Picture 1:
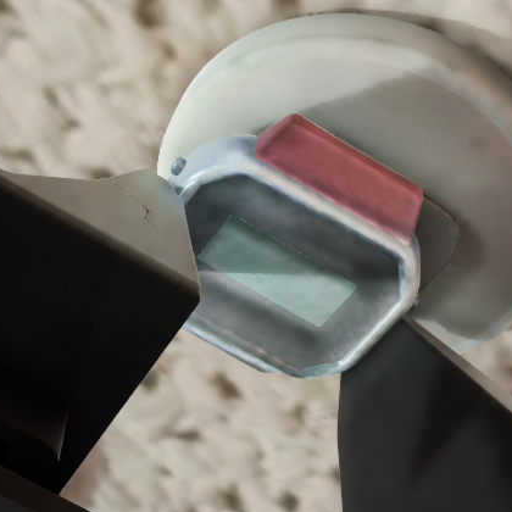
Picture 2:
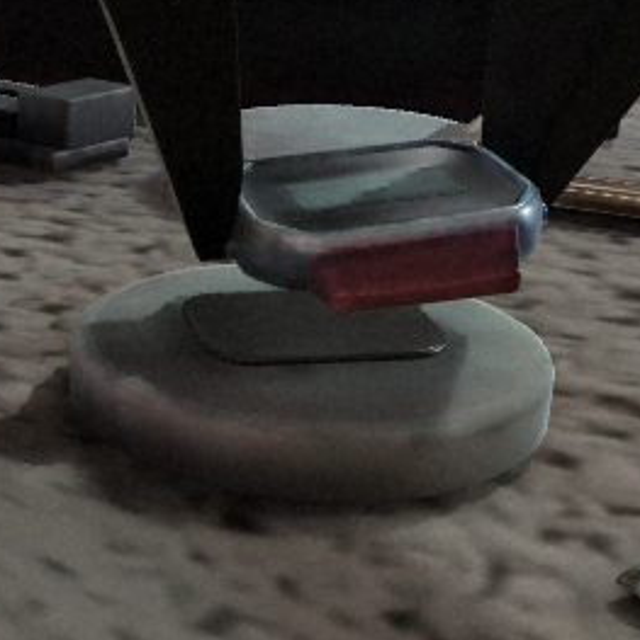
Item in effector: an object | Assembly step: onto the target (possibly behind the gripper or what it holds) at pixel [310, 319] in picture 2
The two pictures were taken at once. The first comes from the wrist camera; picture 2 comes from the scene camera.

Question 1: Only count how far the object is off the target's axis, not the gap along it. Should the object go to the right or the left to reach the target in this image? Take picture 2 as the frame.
The left
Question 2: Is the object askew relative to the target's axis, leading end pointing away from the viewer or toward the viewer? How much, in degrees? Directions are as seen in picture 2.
away, 6°
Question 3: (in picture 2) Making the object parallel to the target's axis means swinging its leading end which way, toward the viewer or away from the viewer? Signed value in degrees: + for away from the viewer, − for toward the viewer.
-6
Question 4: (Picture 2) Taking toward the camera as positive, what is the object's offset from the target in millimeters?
-4.1 mm
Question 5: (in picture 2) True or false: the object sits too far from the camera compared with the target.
True
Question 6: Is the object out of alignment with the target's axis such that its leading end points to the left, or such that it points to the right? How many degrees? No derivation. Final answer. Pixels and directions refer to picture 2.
right, 4°
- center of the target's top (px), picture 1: [342, 224]
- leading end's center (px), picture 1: [277, 243]
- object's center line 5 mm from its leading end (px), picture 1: [274, 266]
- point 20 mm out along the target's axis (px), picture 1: [315, 318]
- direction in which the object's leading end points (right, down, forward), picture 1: [0.15, -0.53, 0.83]
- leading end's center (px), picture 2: [372, 241]
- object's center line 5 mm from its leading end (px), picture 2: [373, 202]
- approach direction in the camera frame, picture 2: [0.00, 0.93, 0.36]
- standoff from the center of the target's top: 9.1 mm
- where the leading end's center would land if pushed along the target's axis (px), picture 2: [365, 312]
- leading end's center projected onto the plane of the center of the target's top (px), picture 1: [291, 203]
